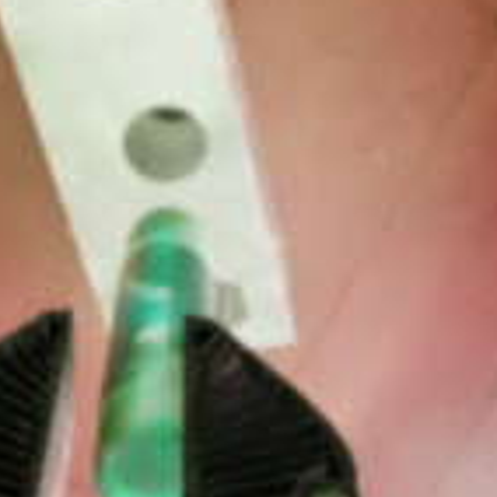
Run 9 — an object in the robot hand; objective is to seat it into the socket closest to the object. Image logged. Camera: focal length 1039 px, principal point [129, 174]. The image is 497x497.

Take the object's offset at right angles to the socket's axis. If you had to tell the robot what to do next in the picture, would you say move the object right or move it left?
I'd say move it left.

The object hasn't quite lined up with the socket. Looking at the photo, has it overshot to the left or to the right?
It has overshot to the right.

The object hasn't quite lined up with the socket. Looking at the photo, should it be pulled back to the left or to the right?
It should be pulled back to the left.

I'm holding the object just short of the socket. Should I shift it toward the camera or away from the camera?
I should shift it toward the camera.

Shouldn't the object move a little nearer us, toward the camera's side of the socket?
Yes

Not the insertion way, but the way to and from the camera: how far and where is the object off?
13 mm too far from the camera

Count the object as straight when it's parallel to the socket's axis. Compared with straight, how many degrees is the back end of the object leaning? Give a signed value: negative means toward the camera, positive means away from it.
-7.6°

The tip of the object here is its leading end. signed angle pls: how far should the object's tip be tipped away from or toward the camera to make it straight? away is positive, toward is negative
-7.6°

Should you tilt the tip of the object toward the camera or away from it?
toward
